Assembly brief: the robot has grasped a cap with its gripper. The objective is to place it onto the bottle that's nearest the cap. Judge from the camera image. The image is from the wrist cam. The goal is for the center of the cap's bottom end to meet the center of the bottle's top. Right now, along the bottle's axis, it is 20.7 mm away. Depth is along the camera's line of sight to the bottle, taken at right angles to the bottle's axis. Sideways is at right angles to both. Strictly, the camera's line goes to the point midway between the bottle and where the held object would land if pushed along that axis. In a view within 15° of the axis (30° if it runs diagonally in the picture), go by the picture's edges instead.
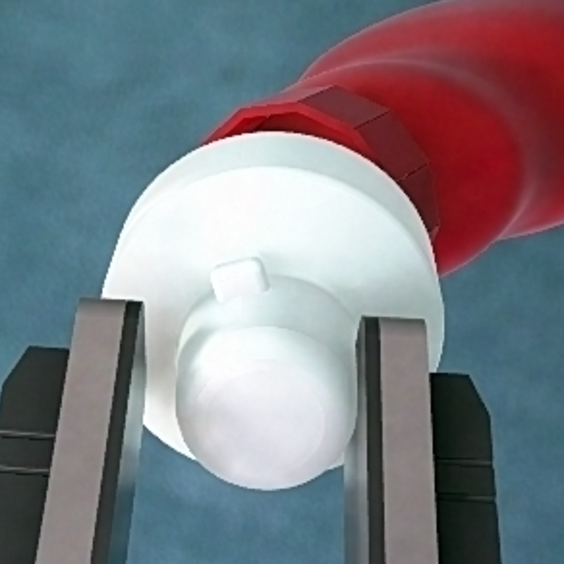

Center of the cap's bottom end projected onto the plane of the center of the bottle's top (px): (340, 239)
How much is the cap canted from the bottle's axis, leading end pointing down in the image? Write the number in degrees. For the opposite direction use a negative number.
-18.6
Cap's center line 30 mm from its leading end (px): (267, 395)
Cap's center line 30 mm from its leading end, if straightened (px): (152, 365)
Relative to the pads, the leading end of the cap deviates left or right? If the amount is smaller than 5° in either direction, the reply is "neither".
neither
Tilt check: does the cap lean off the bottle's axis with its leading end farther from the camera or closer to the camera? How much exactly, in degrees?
Farther, 18.3°
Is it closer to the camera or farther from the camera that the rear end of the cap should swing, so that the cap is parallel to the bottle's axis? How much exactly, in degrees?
Farther, 18.3°
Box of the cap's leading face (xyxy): [115, 130, 435, 422]
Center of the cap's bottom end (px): (274, 283)
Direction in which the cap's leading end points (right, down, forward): [0.03, -0.42, 0.91]
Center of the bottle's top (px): (289, 225)
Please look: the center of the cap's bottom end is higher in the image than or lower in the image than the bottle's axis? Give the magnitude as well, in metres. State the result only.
Lower, 0.0057 m
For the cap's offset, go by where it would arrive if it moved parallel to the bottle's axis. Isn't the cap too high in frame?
No
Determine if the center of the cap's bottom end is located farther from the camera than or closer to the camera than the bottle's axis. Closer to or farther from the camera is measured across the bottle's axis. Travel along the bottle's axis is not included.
Closer
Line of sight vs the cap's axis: 24.5°
